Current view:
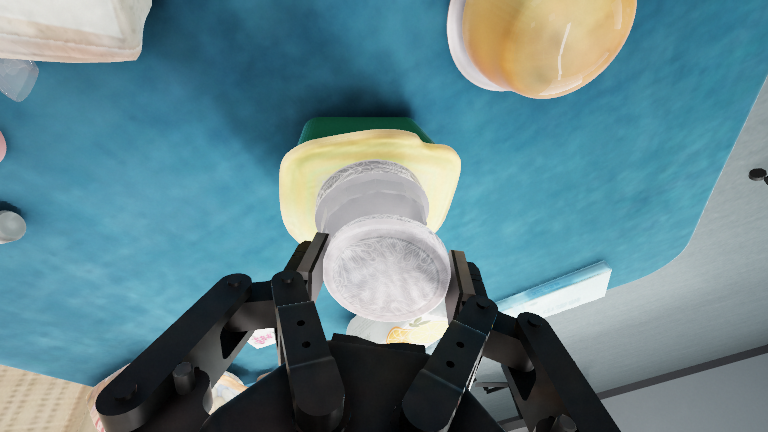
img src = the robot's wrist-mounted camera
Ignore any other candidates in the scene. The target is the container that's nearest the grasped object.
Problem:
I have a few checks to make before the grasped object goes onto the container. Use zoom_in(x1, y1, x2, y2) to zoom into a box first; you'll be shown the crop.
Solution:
zoom_in(250, 150, 470, 370)
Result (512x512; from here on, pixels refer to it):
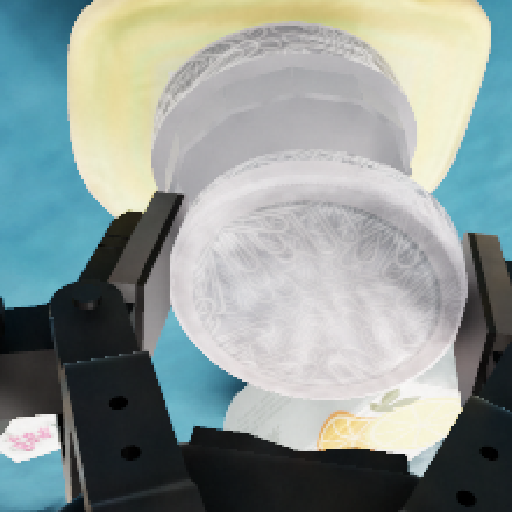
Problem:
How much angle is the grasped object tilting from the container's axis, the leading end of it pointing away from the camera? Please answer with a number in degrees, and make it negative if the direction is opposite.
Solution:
15.2
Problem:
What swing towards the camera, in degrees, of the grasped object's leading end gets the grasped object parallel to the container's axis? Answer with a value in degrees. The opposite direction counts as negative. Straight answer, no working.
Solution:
15.2
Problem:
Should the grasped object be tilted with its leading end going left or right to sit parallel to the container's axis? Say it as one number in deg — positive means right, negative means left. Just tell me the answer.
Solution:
-12.2
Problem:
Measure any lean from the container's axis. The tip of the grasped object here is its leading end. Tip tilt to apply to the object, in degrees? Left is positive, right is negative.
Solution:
+12.2°
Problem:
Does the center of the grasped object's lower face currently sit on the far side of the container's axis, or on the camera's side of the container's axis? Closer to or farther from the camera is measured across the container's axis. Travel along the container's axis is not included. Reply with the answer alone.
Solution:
far side
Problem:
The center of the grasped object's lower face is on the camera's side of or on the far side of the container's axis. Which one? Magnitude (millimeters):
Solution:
far side, 7.8 mm
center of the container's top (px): (292, 185)
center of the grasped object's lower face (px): (318, 270)
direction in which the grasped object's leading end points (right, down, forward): [0.08, -0.54, 0.84]
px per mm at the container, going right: 4.4
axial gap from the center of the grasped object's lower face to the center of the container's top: 18.7 mm
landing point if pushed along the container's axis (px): (305, 205)
